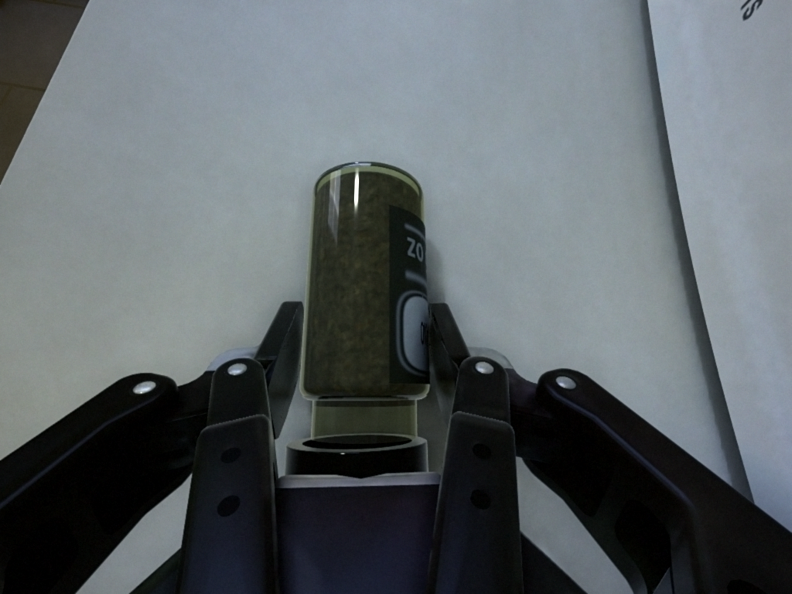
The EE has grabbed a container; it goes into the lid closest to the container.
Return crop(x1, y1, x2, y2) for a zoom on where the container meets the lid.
crop(210, 160, 570, 520)
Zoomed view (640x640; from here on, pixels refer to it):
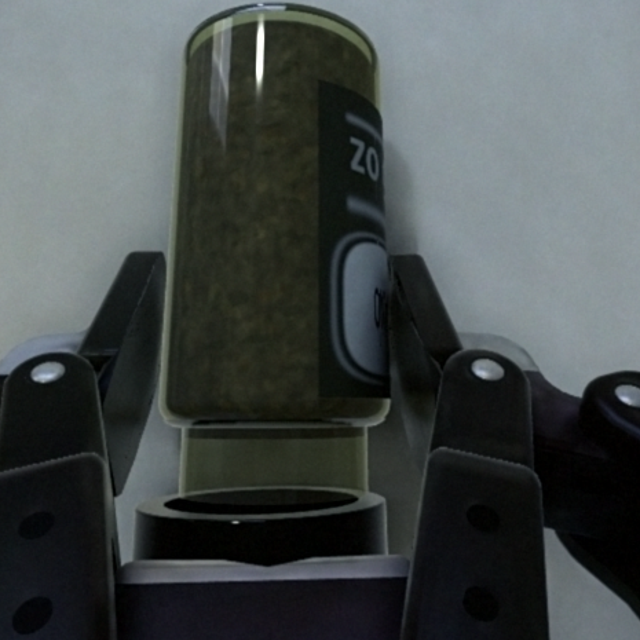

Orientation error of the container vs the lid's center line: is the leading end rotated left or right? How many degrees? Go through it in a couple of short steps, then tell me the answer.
Leading end at [274, 492]
50 mm back along its center line: [278, 232]
If it were straight, that would be at [276, 232]
The difference has a component of 2.9 px right
At about 4.88 px/mm, that's 2.9 / 4.88 = 0.6 mm
Its tail end leans asin(0.6 / 50) = 1° that way, so its leading end points left
So: Left, 1 deg

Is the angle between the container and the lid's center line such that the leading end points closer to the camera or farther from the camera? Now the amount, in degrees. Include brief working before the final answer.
If it were straight, the container would be seen about 84° from end-on
It's seen about 84° from end-on
Its tail end leans 84 - 84 = 0°
So: 0 deg

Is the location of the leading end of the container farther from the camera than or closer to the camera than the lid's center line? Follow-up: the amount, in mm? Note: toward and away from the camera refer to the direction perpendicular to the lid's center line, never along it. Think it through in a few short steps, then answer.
Leading end at [274, 492], lid at [262, 499]
Gap along the axis ≈ 1.1 mm
Pushed straight in, it lands at [274, 498]
Its miss has a component of 1.1 px farther from the camera
Scale that way ≈ 0.7 px/mm
Offset = 1.1 / 0.7 = 1.6 mm
So: Farther, 1.6 mm
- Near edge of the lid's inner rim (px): [261, 514]
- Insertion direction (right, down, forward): [0.02, 0.97, -0.26]
